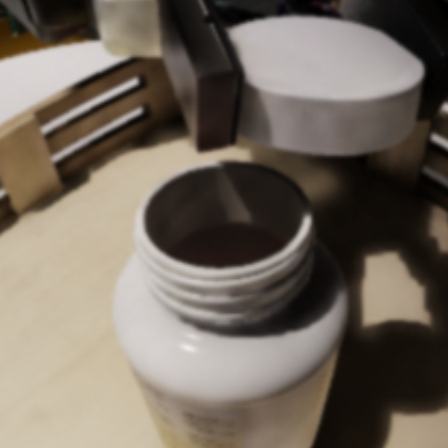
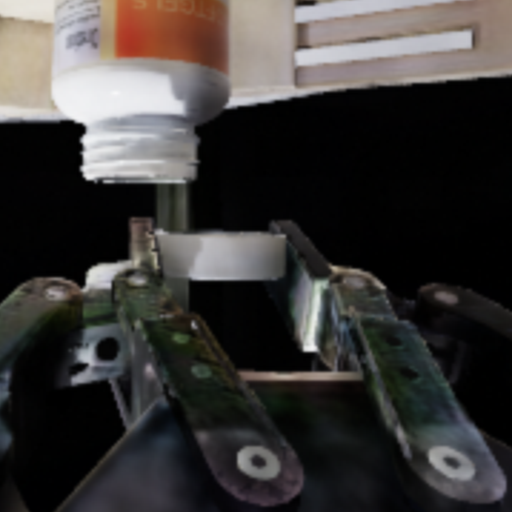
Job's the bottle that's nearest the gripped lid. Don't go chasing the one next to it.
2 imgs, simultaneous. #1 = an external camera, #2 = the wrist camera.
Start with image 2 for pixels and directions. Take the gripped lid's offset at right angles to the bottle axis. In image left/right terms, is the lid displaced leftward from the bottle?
No

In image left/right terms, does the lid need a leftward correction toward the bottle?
Yes

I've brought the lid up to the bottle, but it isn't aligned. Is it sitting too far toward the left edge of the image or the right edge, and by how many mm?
The right edge, 23 mm

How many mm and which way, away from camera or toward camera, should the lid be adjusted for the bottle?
7 mm away from the camera.

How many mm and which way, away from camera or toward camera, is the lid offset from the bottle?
7 mm toward the camera.
